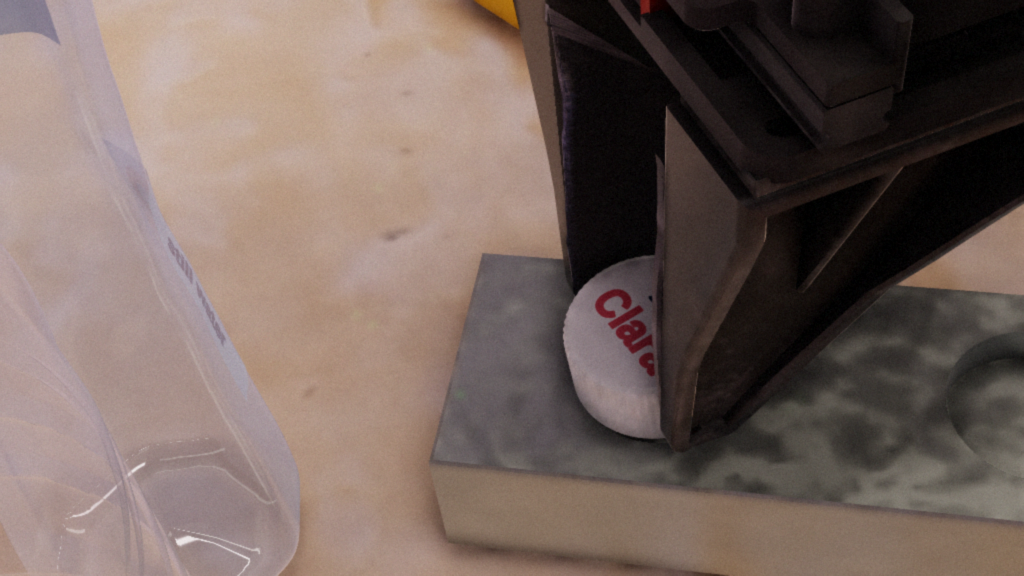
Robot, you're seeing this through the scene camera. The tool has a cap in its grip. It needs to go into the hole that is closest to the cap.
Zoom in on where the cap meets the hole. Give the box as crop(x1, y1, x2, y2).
crop(520, 240, 840, 560)
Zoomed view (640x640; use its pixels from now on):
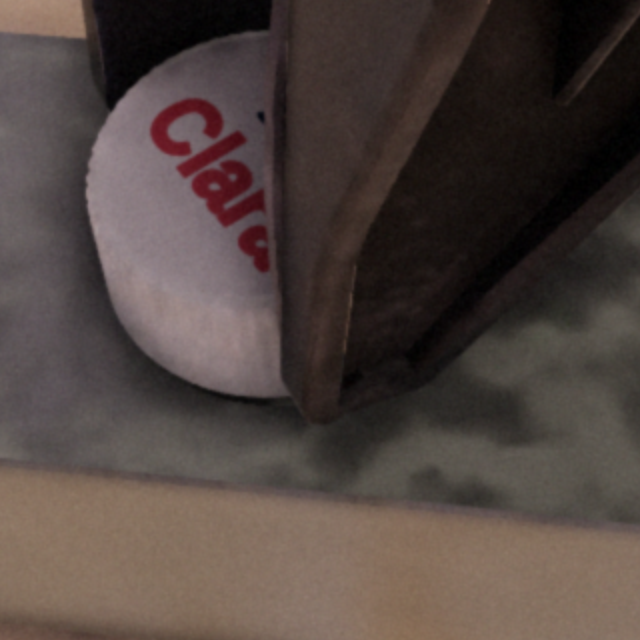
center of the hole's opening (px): (281,259)
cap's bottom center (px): (276,248)
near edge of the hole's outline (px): (286,406)
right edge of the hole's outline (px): (459,254)
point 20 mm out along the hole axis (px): (277,116)
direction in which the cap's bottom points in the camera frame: [0.19, 0.60, 0.77]
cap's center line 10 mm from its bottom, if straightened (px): (274,178)
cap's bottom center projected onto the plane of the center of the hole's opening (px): (277,260)
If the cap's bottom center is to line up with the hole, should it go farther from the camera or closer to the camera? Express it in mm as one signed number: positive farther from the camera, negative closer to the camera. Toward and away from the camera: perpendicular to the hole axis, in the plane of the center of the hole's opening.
0.1
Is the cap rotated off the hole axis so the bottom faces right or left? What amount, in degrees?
right, 5.6°
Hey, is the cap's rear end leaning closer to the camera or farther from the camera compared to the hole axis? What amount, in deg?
closer, 2.0°
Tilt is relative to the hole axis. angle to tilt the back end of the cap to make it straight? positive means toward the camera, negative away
-2.0°
